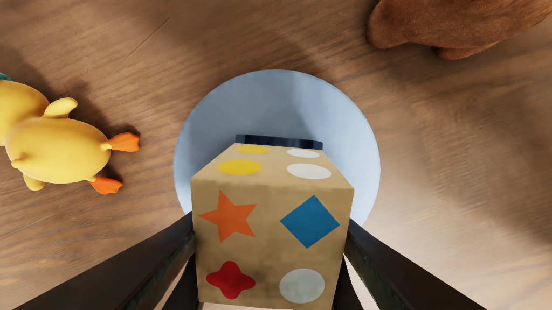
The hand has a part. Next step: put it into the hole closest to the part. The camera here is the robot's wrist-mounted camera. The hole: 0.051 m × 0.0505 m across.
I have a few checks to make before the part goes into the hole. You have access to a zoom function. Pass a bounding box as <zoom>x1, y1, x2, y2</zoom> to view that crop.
<zoom>170, 100, 370, 300</zoom>
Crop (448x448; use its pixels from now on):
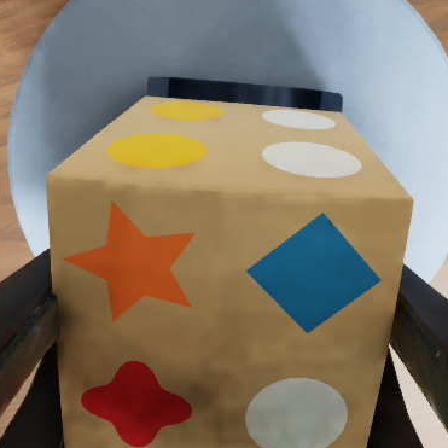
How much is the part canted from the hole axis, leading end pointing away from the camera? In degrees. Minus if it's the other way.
-5
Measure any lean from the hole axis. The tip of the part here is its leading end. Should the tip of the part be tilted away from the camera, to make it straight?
Yes
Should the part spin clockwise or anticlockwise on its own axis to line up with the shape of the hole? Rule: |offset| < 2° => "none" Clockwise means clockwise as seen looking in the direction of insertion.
none
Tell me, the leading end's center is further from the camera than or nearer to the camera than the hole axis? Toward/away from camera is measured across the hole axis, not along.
Further
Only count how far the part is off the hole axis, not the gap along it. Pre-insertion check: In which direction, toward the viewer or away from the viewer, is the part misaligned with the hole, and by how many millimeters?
Away from the viewer, 3 mm
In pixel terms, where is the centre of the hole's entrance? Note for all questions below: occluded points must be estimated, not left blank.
[236, 178]
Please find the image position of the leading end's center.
[234, 193]
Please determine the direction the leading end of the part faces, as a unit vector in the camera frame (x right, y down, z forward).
[0.03, -0.28, 0.96]
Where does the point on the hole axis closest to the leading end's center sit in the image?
[236, 181]
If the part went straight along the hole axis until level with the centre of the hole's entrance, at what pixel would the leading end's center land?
[234, 190]
